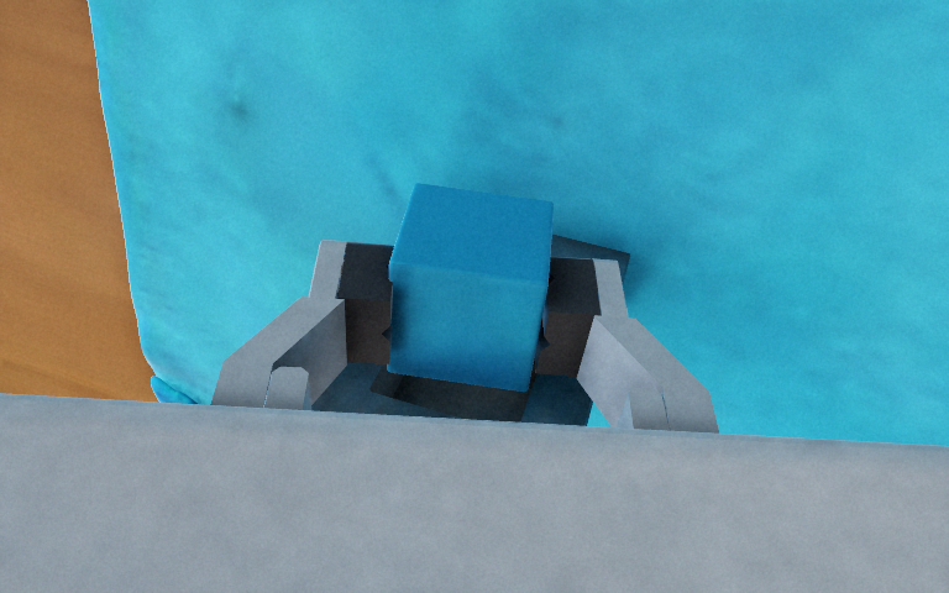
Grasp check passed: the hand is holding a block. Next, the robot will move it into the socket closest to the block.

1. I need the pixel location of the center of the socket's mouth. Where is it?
[463, 363]

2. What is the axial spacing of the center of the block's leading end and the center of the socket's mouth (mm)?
6

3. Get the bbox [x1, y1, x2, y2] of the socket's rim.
[368, 302, 549, 434]

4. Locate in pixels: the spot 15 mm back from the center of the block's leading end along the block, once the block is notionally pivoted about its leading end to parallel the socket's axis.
[471, 283]

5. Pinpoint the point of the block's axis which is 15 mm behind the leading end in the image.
[470, 284]

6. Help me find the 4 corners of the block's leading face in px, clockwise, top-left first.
[409, 288], [535, 305], [527, 394], [385, 373]

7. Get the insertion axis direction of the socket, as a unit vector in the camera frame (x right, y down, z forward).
[-0.09, 0.76, 0.64]

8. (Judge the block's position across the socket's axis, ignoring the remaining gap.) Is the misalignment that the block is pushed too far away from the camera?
Yes

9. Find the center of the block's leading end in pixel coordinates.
[464, 337]

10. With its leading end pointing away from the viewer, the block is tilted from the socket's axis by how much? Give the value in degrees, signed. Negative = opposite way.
0.8

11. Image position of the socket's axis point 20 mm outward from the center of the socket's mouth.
[471, 292]

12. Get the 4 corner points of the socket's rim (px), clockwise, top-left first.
[417, 302], [549, 338], [516, 434], [368, 390]

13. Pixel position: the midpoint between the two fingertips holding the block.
[467, 269]

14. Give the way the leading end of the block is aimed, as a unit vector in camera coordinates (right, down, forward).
[-0.09, 0.75, 0.66]

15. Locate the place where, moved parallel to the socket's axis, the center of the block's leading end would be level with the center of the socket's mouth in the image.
[462, 357]

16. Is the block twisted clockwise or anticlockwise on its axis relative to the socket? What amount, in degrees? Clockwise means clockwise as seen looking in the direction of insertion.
10.2° anticlockwise

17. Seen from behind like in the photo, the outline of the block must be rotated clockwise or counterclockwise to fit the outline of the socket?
clockwise

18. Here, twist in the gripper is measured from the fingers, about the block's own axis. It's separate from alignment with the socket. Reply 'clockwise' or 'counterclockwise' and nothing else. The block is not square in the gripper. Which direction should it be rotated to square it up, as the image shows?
counterclockwise

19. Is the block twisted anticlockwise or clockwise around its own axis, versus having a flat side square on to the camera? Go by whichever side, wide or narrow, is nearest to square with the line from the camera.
clockwise
